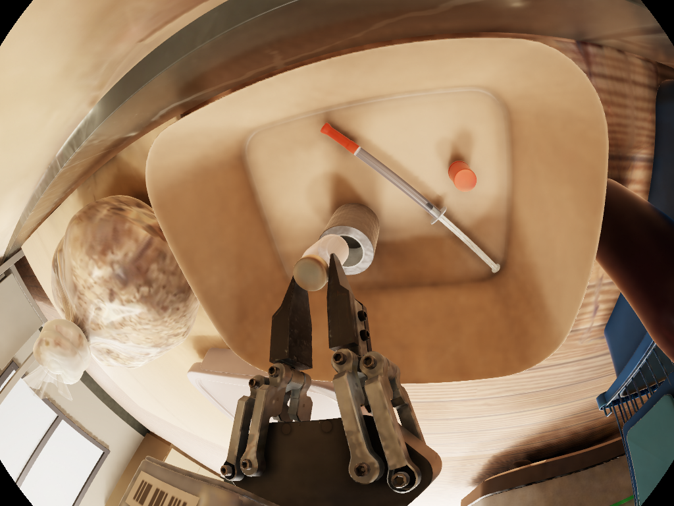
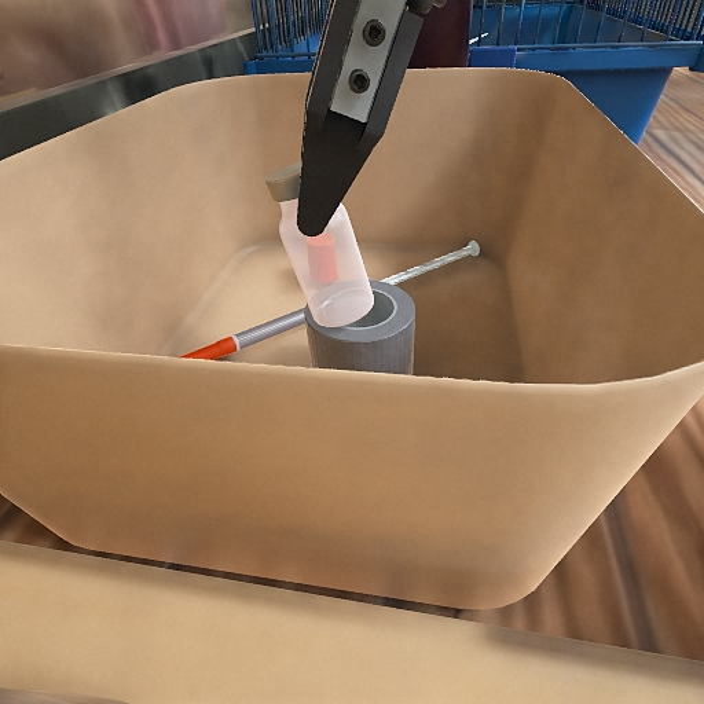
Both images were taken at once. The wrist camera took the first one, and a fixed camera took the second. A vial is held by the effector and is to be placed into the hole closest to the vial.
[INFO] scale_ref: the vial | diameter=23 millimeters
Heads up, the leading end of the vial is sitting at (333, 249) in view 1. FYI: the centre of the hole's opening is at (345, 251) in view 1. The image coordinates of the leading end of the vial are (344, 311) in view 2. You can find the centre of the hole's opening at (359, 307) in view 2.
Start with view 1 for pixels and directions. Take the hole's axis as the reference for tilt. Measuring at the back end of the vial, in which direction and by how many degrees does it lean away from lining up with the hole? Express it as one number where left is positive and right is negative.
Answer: +6°
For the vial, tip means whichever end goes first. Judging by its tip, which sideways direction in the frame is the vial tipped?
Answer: Right
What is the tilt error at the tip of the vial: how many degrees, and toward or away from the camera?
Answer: 14° away from the camera
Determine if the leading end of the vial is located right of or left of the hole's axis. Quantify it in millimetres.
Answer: left, 8.2 mm
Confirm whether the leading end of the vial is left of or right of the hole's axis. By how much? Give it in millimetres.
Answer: left, 8.2 mm
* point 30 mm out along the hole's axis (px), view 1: (335, 276)
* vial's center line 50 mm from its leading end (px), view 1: (310, 273)
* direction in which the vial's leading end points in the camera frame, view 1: [0.24, -0.28, 0.93]
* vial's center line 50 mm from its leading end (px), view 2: (295, 174)
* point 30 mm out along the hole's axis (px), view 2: (356, 233)
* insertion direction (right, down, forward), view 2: [0.05, 0.78, 0.63]
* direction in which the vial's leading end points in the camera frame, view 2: [0.29, 0.79, 0.53]
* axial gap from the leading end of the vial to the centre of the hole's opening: 2.8 mm
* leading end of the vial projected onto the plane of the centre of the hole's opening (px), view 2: (345, 317)
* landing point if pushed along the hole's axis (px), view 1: (334, 247)
